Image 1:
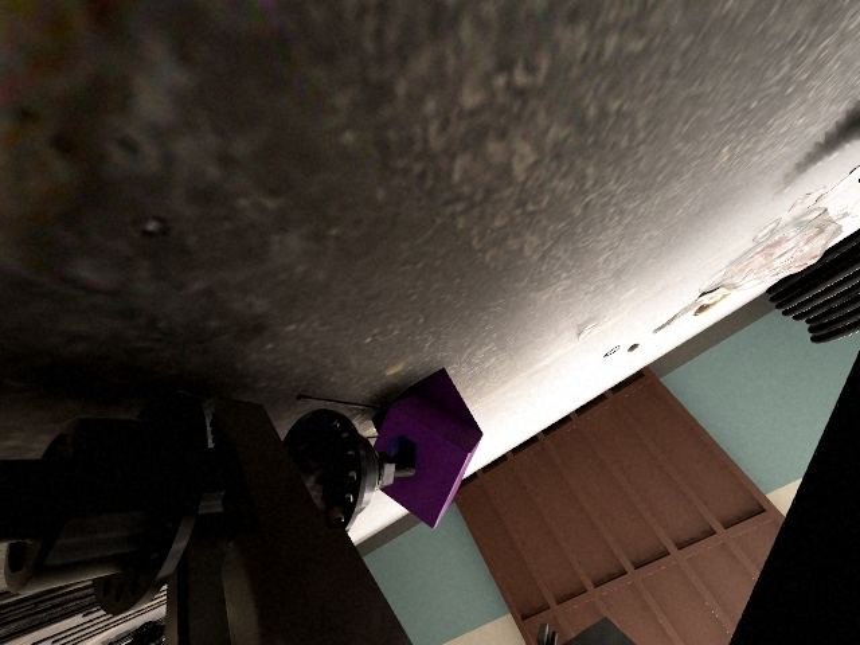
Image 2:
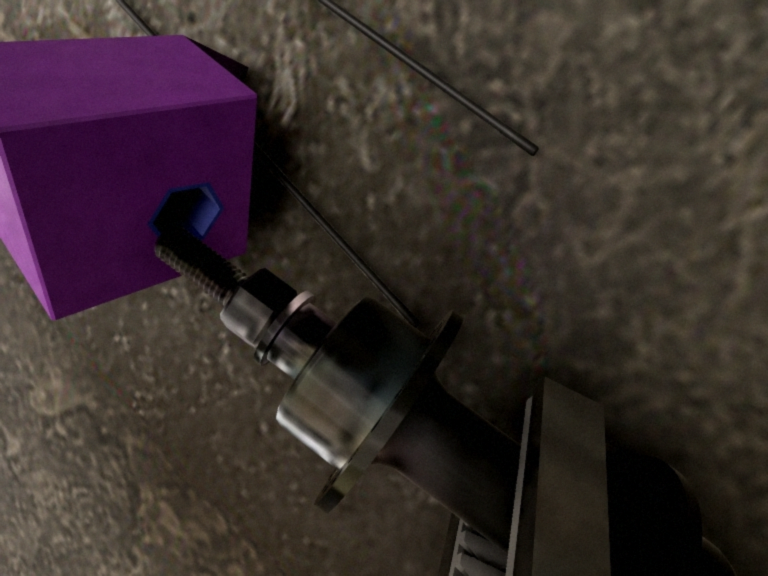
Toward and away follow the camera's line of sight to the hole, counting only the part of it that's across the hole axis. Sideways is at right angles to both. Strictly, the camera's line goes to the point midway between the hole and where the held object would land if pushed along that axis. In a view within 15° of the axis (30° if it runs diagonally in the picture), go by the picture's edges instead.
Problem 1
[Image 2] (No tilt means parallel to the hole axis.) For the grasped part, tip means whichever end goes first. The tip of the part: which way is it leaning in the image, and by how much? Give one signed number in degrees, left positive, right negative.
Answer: 11°
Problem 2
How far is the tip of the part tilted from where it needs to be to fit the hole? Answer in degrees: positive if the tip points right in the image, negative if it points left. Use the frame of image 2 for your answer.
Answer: -11°
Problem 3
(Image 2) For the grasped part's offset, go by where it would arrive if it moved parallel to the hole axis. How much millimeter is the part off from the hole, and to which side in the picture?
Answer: 6 mm to the left
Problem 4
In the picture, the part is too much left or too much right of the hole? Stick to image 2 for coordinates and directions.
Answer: Too much left
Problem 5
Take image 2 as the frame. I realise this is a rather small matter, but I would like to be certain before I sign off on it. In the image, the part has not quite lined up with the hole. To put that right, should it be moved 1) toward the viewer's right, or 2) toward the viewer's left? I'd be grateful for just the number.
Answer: 1
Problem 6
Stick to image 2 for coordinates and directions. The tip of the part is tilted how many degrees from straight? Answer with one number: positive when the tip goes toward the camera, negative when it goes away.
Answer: +17°
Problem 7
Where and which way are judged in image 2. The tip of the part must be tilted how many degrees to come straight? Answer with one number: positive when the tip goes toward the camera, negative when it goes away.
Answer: -17°
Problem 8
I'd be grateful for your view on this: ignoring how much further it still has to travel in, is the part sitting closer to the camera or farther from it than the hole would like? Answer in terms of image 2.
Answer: closer
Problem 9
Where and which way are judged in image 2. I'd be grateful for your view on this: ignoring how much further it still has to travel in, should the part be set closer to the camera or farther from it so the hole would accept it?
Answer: farther
